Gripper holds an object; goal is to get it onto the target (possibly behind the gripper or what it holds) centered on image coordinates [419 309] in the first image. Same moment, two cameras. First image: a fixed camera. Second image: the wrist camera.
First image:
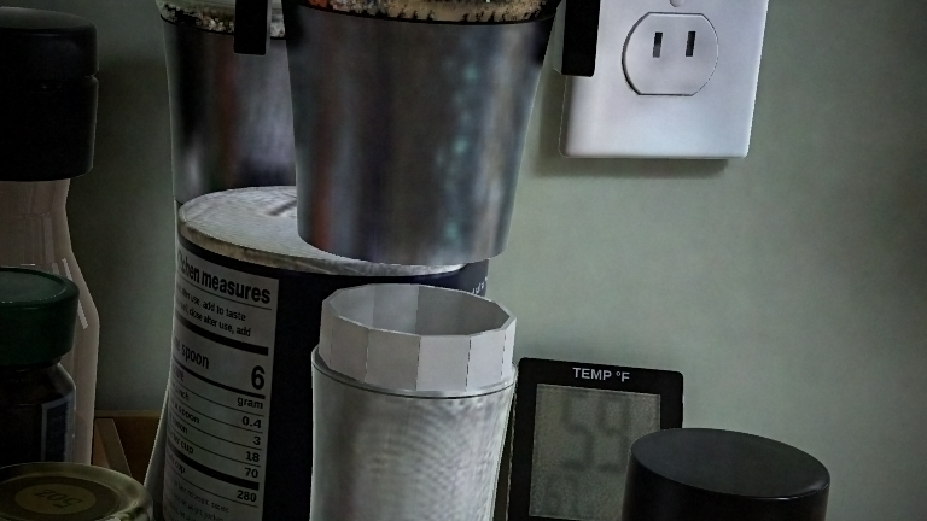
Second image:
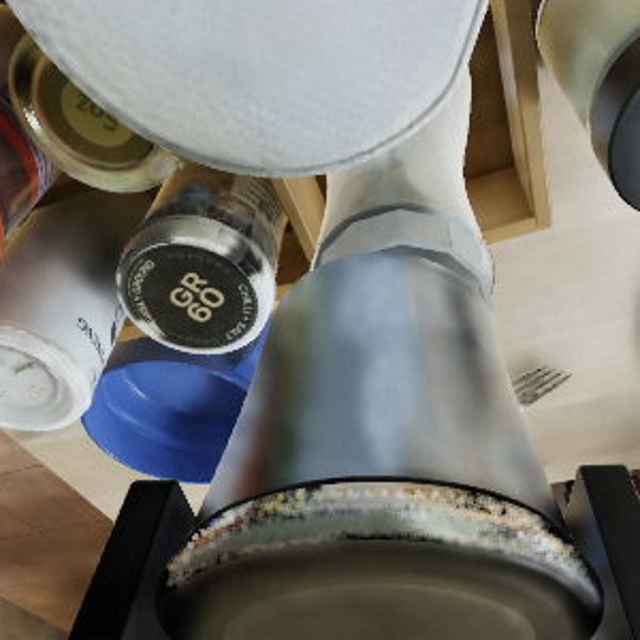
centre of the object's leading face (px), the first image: (402, 236)
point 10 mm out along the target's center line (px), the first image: (423, 266)
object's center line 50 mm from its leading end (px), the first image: (417, 18)
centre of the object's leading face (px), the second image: (382, 343)
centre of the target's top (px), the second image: (403, 317)
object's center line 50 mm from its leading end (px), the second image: (380, 560)
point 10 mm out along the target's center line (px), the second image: (404, 345)
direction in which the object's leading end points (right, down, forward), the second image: [0.00, -0.74, 0.67]
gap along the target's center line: 15.1 mm
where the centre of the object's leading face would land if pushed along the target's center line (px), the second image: (381, 300)
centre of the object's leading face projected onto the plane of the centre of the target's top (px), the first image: (397, 300)
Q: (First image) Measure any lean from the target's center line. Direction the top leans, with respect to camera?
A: Toward the camera.
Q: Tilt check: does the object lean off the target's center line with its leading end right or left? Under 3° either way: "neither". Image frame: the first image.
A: neither
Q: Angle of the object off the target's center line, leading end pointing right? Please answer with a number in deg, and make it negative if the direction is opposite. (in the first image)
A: 1.1
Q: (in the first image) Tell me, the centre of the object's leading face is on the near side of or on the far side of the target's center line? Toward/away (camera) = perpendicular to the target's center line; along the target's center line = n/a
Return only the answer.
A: far side
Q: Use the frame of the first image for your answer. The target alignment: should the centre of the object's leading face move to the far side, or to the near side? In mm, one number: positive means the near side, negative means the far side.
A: 5.5
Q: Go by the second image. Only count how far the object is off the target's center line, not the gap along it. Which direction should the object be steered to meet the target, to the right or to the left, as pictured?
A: It should be steered to the right.
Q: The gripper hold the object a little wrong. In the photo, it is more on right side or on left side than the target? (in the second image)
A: Left side
